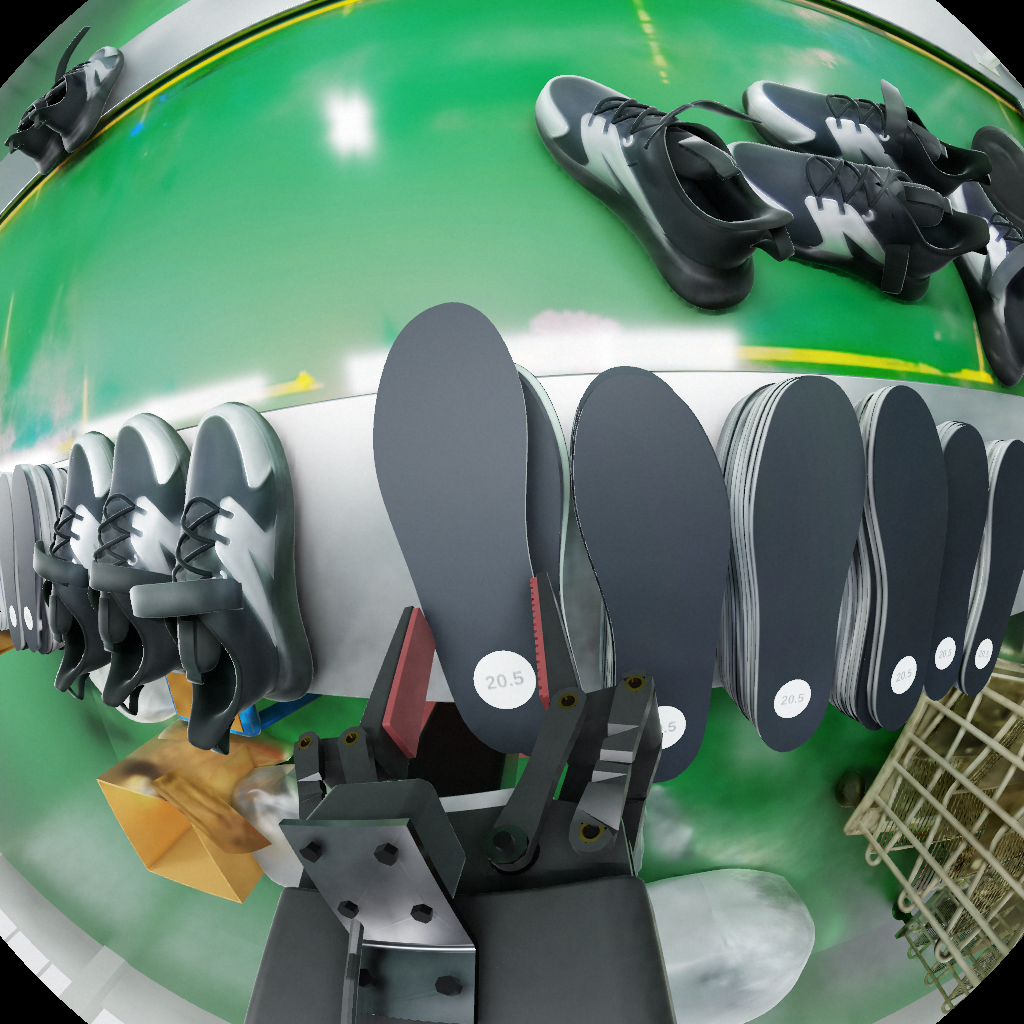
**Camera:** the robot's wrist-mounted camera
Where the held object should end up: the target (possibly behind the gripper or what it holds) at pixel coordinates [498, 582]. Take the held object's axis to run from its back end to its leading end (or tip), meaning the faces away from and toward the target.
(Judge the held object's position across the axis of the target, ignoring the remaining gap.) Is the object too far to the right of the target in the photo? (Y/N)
N
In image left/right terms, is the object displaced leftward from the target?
Yes
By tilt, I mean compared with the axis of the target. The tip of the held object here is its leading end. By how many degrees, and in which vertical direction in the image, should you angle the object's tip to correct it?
7° up
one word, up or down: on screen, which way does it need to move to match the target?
down
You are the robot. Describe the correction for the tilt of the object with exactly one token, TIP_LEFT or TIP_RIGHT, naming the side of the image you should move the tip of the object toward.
TIP_LEFT
